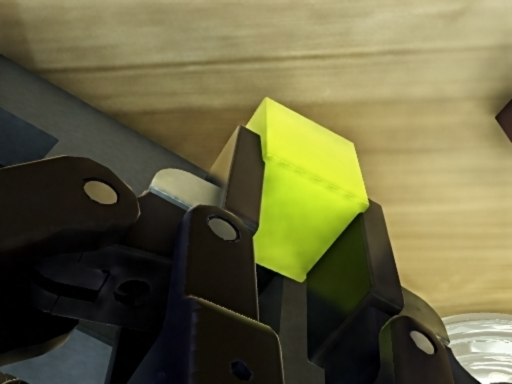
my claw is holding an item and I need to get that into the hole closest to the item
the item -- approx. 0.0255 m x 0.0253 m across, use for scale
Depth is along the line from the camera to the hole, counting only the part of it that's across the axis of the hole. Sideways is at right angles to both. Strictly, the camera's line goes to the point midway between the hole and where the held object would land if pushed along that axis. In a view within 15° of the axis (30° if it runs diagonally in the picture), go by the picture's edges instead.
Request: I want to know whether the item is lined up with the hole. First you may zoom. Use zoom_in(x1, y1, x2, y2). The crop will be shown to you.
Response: zoom_in(70, 74, 380, 384)
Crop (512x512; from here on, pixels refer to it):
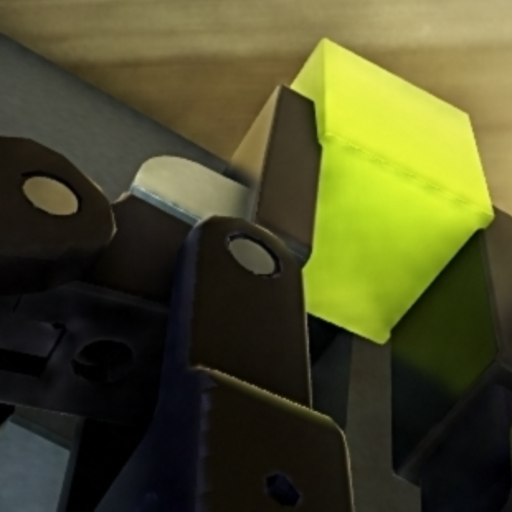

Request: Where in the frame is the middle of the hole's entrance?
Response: x=267, y=328

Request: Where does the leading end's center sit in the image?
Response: x=305, y=254

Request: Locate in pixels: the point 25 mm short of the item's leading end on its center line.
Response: x=399, y=130

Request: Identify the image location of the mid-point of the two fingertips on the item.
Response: x=355, y=212

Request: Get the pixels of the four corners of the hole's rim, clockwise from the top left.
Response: x=200, y=228, x=354, y=314, x=344, y=442, x=160, y=345

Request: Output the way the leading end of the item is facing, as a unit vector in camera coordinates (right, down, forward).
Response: [-0.51, 0.70, 0.51]

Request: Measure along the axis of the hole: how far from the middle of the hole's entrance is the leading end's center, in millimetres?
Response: 14.8 mm

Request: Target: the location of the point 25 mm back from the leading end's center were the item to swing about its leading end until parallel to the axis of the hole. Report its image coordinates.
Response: x=401, y=127

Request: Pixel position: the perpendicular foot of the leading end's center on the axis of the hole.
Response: x=317, y=263

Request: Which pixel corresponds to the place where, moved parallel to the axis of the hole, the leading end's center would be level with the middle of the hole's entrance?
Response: x=255, y=320

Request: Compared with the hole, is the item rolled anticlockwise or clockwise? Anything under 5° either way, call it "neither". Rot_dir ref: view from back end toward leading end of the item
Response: Anticlockwise

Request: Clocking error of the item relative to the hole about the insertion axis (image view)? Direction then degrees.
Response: CCW 7 deg

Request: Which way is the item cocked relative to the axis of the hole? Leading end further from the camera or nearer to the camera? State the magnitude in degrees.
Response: Further, 2°

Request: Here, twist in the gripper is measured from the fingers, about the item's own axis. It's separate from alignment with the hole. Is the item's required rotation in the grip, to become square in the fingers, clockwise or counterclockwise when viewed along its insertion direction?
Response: Clockwise

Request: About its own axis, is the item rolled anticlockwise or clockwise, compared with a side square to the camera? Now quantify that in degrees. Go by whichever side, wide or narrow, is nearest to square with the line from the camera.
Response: Anticlockwise, 23°

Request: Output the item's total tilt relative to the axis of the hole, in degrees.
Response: 2°
